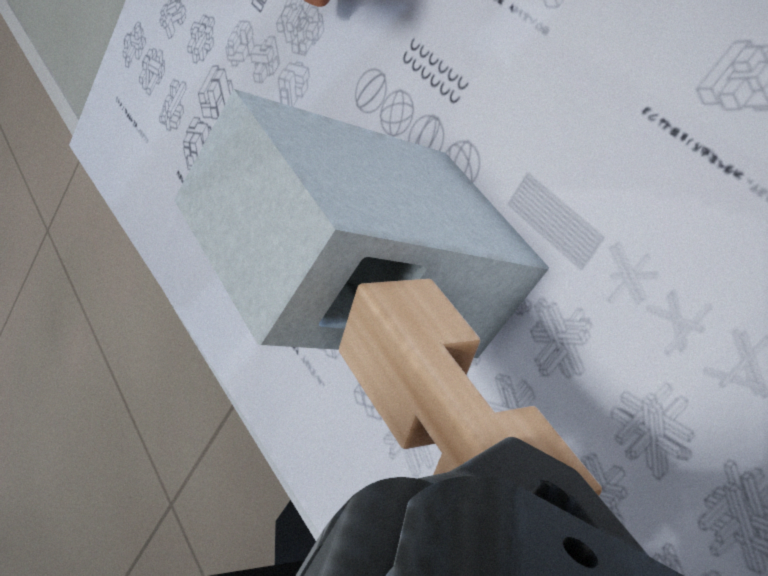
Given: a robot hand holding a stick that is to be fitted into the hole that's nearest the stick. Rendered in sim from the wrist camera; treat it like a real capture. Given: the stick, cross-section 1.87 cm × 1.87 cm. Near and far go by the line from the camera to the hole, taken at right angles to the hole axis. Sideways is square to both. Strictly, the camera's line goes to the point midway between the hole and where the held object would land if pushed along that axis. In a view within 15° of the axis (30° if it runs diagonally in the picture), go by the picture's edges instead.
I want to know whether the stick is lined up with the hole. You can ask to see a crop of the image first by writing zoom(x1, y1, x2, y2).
zoom(190, 200, 540, 550)
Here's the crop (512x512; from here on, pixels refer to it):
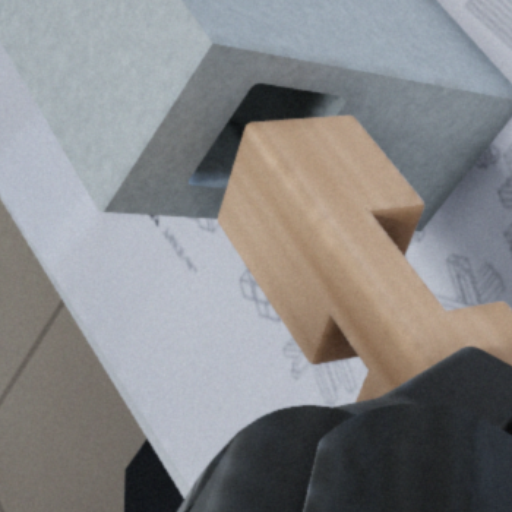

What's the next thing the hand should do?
Swing the stick's back end 7° away from the camera, pivoting on its leading end. Turn it 16° clockwise, as seen from its back end. Shift the stick 1.7 mm away from the camera. Then slide it straight in.

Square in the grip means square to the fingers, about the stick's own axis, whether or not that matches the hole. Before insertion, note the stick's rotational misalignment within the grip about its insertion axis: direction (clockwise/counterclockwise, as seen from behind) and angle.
Counterclockwise, 15°

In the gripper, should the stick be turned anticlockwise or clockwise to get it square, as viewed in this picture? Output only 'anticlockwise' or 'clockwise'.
clockwise

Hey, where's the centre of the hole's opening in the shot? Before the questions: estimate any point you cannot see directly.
(268, 140)

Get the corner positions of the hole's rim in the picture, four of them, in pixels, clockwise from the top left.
(254, 82), (349, 97), (281, 192), (185, 184)

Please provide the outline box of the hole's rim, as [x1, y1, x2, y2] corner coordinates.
[185, 82, 349, 192]

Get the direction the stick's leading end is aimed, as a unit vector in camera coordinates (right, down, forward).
[-0.45, -0.59, 0.67]

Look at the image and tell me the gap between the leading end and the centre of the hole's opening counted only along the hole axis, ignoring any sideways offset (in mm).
6.5 mm

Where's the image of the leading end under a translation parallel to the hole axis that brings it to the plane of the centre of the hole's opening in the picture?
(262, 137)

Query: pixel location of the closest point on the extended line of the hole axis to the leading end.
(289, 169)
